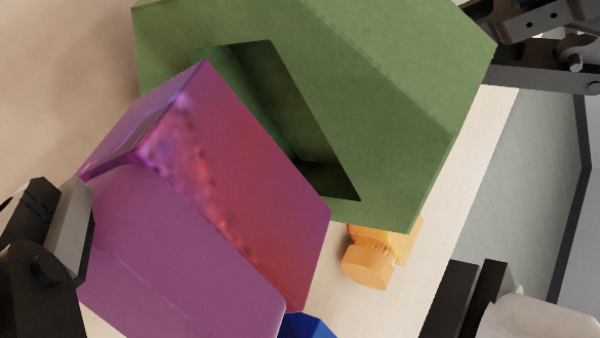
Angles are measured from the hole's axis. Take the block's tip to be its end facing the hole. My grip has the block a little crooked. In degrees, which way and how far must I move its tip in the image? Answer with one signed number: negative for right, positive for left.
-6°
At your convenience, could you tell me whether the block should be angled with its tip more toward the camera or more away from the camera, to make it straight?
Toward
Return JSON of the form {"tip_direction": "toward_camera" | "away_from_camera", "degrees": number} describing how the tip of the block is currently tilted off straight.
{"tip_direction": "away_from_camera", "degrees": 15}
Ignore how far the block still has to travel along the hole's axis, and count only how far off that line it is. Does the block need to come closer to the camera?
Yes.
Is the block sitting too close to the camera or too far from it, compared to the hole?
Too far
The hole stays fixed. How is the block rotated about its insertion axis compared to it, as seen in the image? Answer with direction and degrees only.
counterclockwise 12 degrees
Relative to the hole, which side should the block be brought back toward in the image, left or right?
Right
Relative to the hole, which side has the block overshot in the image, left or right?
Left
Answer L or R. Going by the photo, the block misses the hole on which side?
L
